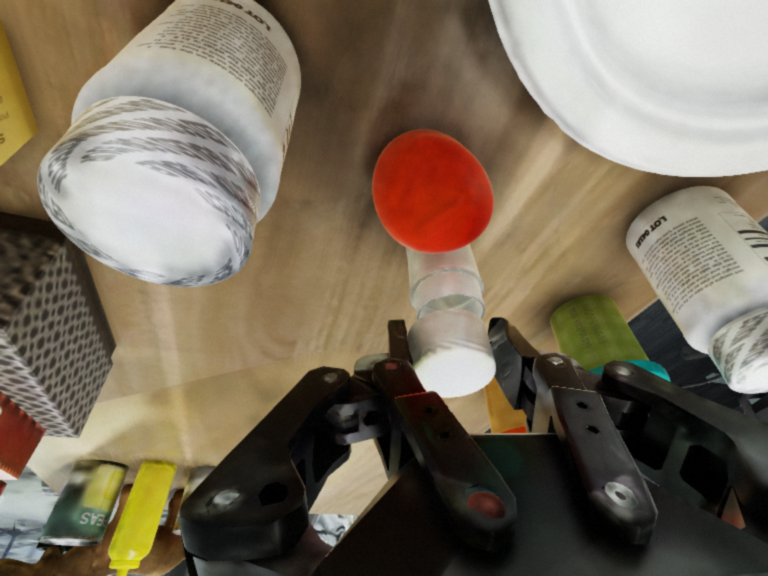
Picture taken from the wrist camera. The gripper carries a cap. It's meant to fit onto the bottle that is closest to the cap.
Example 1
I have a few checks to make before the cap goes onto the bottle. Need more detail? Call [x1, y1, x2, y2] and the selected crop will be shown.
[370, 270, 530, 430]
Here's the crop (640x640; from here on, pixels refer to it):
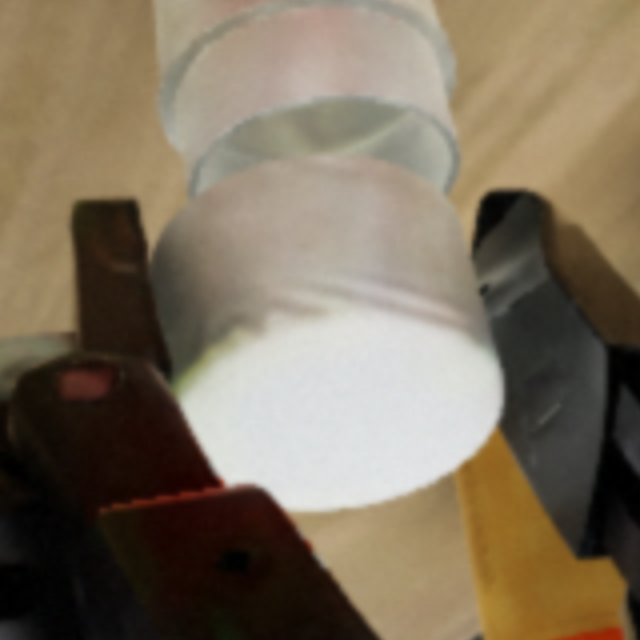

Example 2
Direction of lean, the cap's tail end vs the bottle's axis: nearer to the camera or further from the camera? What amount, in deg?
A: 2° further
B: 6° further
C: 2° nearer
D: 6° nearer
D

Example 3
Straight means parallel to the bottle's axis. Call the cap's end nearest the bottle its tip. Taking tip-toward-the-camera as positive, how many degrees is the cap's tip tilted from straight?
-6 degrees

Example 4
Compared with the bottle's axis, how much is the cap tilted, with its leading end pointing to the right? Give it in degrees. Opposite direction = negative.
-2
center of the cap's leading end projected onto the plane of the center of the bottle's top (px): [293, 189]

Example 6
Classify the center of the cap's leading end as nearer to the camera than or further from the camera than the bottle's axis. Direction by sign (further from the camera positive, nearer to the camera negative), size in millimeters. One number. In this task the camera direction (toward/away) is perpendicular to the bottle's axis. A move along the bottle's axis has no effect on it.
0.2
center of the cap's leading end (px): [305, 263]
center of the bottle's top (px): [323, 183]
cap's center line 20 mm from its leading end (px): [337, 425]
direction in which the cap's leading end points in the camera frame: [-0.04, -0.68, 0.73]
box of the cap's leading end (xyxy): [148, 153, 463, 360]
